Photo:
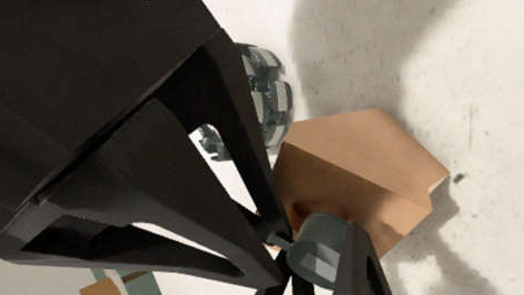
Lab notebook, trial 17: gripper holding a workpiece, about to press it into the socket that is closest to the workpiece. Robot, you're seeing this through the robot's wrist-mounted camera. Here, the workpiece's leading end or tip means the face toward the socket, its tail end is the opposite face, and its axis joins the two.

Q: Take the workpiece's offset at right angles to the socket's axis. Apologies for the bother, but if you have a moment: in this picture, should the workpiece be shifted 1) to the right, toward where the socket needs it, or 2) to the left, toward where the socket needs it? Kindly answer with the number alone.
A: 2
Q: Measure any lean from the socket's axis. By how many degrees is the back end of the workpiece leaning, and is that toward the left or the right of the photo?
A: 9.4°, toward the left.
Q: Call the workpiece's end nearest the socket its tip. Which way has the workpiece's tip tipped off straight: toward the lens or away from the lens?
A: Away from the lens, by 2.3°.
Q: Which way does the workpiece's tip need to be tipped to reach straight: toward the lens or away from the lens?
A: Toward the lens, by 2.3°.
